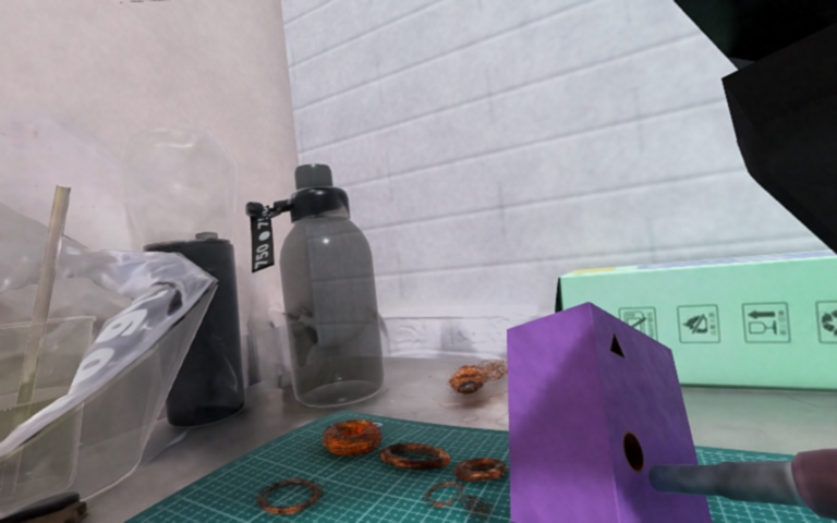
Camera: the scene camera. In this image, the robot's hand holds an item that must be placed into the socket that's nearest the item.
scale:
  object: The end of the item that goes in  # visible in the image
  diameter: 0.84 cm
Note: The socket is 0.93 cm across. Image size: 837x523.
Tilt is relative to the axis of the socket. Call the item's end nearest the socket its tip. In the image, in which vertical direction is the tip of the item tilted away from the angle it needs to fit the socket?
Up
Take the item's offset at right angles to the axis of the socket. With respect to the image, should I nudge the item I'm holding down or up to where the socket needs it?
up
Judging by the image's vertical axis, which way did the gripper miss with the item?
Down
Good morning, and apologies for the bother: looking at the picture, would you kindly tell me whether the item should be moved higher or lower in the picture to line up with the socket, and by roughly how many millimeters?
Higher, by 6.4 mm
